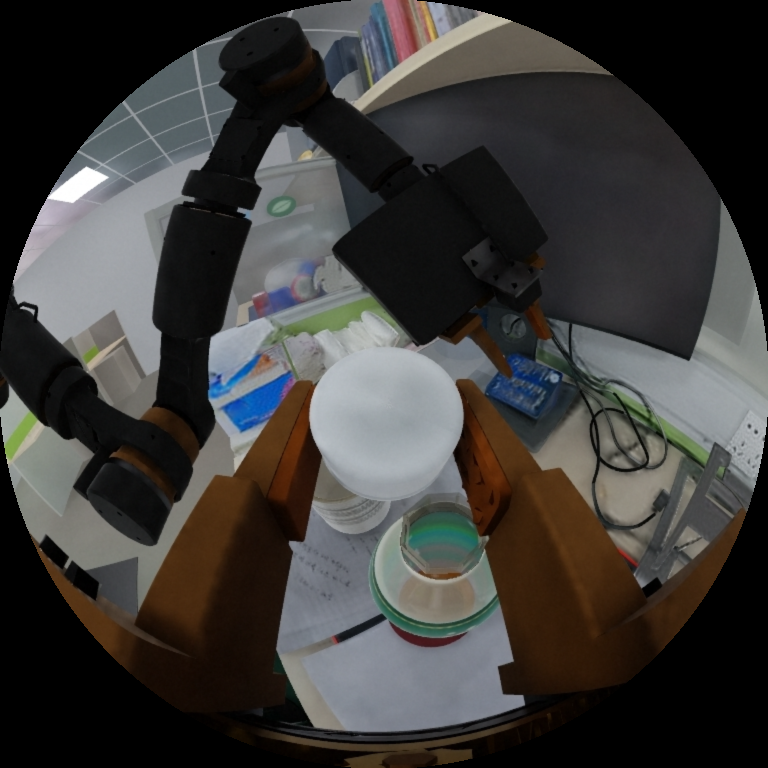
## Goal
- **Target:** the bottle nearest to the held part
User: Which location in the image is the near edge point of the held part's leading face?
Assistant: (386, 501)
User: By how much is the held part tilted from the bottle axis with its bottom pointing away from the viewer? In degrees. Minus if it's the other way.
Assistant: 21
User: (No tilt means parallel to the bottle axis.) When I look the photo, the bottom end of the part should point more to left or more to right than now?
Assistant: right
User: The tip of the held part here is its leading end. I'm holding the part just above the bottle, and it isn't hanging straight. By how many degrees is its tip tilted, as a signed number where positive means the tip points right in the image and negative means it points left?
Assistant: -8°
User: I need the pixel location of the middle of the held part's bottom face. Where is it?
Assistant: (385, 437)
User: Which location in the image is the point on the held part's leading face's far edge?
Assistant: (384, 383)
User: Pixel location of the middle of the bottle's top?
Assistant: (443, 528)
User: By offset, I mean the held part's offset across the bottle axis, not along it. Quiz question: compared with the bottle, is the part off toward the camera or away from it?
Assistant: Away from it
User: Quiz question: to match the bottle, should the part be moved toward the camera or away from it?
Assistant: Toward it
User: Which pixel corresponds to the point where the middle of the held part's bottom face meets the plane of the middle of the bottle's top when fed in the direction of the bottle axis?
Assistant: (398, 493)
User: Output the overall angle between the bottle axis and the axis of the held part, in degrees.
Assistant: 23
